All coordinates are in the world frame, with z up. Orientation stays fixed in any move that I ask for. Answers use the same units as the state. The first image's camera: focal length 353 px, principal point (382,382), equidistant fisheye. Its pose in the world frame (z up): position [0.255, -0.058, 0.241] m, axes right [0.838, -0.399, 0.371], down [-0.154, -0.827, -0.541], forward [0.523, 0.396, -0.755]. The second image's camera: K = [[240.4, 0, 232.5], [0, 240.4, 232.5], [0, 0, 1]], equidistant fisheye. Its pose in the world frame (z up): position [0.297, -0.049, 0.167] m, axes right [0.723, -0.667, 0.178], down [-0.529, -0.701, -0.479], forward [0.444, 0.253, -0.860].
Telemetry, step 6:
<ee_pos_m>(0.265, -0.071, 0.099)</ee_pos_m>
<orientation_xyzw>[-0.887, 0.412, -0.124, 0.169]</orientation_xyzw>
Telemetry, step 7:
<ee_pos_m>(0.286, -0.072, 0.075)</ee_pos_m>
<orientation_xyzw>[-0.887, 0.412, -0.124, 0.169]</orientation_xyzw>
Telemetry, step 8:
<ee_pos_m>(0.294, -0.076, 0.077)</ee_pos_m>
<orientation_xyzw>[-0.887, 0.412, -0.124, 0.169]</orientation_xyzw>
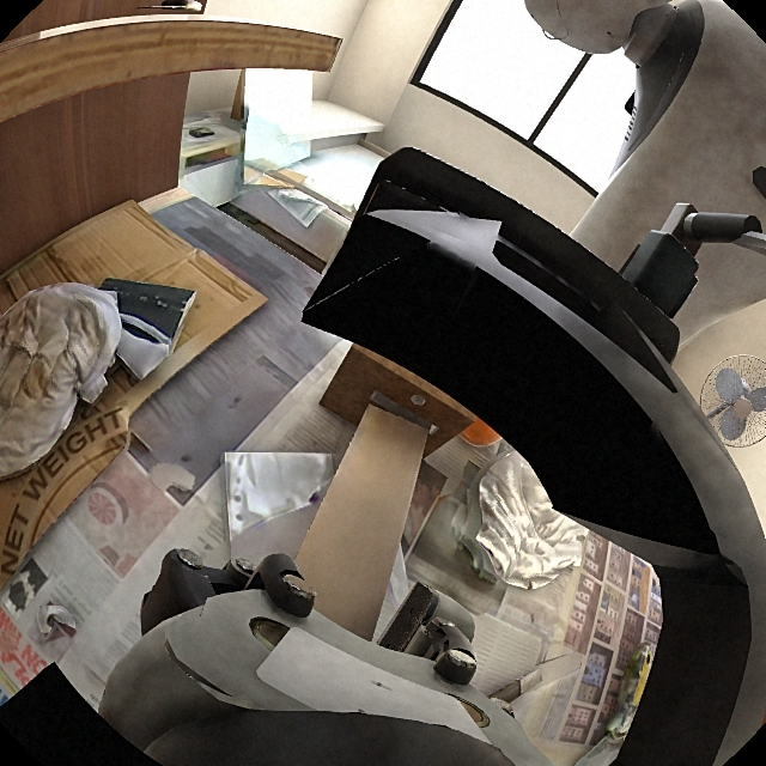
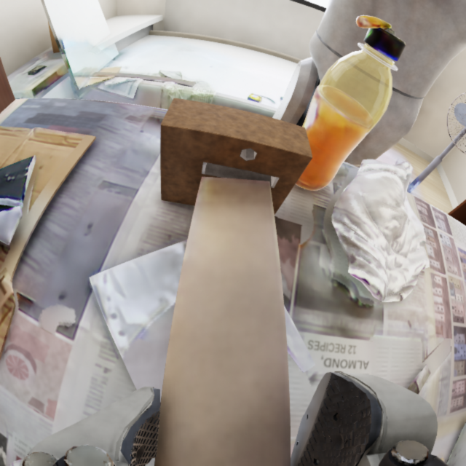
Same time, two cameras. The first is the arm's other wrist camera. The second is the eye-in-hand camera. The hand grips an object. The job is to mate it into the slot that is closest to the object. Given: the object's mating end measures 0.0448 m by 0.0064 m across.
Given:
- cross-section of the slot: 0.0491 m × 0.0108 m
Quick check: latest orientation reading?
[-0.887, 0.412, -0.124, 0.169]
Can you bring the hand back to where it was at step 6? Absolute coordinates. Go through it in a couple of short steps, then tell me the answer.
Now at (0.294, -0.076, 0.077)
Move by (-0.029, 0.005, 0.022)
x: 0.294 - 0.029 = 0.265
y: -0.076 + 0.005 = -0.071
z: 0.077 + 0.022 = 0.099
So: (0.265, -0.071, 0.099)
